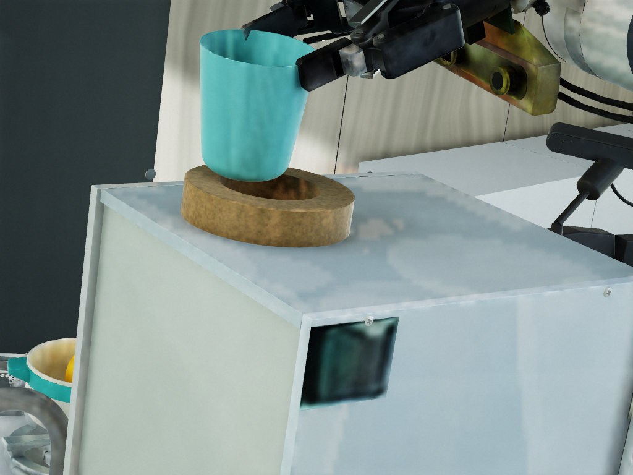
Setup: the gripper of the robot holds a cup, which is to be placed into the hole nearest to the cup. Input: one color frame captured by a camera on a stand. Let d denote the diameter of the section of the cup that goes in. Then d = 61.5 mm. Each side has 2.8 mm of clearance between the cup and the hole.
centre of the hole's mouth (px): (270, 185)
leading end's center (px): (244, 169)
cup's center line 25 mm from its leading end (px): (248, 134)
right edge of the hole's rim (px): (321, 191)
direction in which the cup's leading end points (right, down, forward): [-0.13, 0.90, 0.40]
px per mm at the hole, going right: 1.5
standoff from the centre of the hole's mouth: 4 mm
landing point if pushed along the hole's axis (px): (243, 175)
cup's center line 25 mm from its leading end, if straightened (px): (248, 132)
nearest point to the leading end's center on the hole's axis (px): (270, 179)

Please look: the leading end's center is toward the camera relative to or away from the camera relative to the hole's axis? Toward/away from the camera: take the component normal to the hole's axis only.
away

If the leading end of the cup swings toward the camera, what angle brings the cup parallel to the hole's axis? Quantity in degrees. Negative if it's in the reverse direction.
+7.2

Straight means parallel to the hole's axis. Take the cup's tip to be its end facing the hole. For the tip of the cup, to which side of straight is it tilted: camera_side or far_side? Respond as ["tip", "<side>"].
["tip", "far_side"]
